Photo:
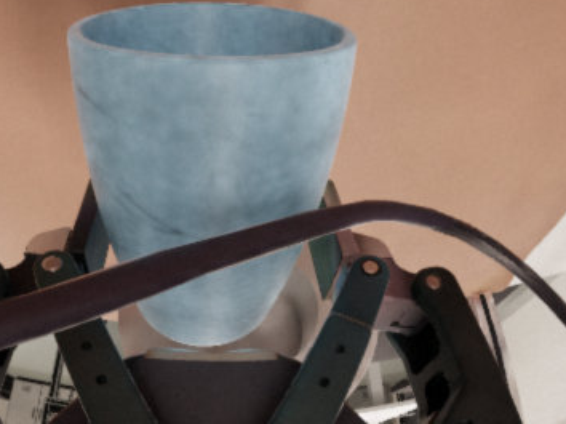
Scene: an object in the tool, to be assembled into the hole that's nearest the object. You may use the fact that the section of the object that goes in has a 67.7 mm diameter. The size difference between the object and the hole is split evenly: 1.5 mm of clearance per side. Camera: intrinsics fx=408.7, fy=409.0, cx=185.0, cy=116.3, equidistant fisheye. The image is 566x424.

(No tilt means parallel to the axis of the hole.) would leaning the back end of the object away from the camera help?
no

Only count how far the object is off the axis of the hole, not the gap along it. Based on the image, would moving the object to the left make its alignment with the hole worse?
Yes

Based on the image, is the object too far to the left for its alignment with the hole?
Yes

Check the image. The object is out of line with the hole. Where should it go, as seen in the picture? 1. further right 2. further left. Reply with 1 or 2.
1

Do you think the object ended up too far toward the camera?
Yes

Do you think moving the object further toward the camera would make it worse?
Yes

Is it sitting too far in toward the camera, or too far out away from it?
Too far in toward the camera

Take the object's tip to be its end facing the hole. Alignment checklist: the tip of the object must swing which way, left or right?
left

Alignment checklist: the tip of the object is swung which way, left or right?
right
